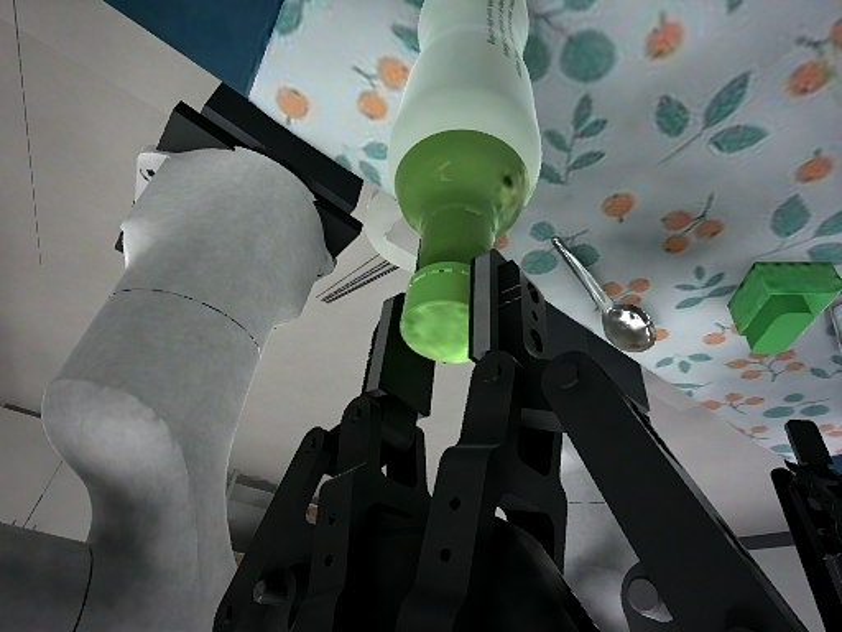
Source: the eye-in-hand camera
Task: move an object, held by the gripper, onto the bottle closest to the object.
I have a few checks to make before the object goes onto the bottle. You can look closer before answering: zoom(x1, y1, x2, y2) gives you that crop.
zoom(360, 200, 540, 380)
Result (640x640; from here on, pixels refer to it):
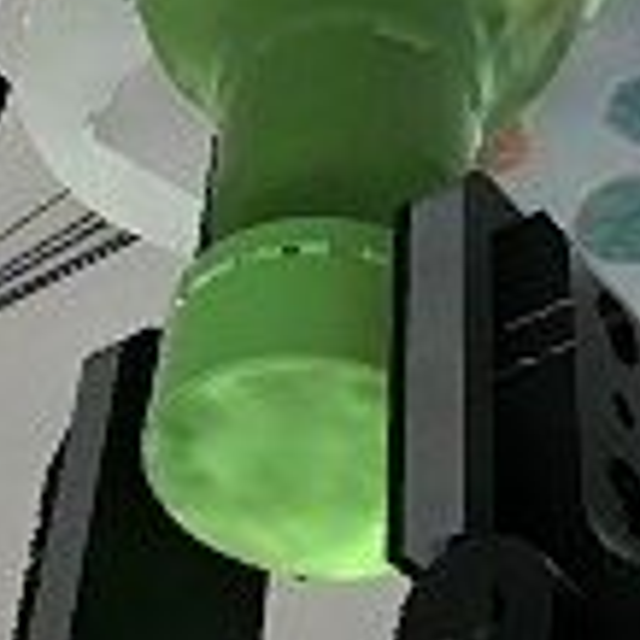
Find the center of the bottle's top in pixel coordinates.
[340, 231]
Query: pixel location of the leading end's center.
[331, 339]
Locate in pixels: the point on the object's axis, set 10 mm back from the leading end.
[320, 422]
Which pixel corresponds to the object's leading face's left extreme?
[167, 322]
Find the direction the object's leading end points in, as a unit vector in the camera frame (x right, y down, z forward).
[0.14, -0.75, 0.65]
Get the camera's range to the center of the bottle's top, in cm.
15.8 cm
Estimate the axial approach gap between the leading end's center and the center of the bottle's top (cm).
1.18
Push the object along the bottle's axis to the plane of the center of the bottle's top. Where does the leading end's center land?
[339, 246]
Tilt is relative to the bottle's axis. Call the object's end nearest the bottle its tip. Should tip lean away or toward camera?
toward
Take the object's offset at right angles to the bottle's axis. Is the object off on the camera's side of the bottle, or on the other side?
the other side
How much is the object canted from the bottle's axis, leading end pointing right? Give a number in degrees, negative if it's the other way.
2
